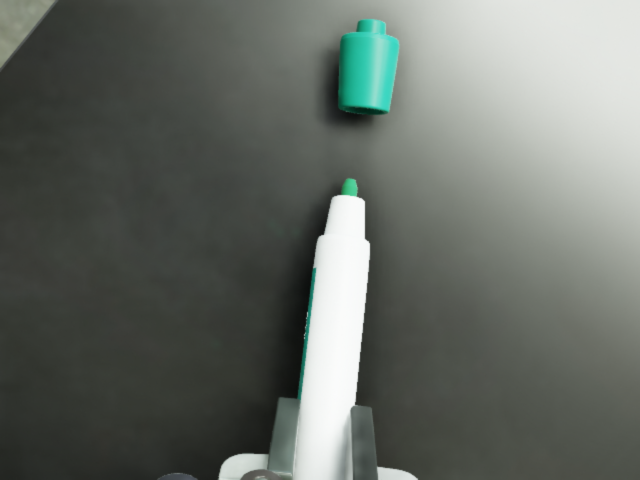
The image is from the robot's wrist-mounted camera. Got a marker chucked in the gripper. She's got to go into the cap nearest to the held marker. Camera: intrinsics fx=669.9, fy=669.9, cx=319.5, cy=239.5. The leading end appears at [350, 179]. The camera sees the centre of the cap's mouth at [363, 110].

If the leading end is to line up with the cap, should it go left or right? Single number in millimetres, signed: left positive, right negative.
-1.6
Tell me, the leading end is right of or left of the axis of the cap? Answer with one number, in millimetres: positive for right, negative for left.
-1.6
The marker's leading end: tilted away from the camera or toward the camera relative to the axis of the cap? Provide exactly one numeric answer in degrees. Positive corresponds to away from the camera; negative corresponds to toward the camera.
15
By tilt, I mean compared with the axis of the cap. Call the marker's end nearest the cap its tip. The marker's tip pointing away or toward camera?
away
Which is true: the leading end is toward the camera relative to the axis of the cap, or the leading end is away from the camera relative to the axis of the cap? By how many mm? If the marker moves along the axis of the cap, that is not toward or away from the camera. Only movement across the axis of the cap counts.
Unclear from this view: somewhere between 1.0 mm away and 12.0 mm away. I'd look again from closer, or from another side.
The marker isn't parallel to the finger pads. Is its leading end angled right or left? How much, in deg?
1° right
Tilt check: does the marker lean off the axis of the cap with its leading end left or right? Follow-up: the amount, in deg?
0°
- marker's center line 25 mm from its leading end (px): [342, 252]
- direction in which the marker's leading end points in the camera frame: [0.12, -0.97, 0.21]
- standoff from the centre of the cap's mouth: 22.6 mm
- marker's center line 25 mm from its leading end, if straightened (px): [341, 254]
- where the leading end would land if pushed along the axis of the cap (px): [358, 111]
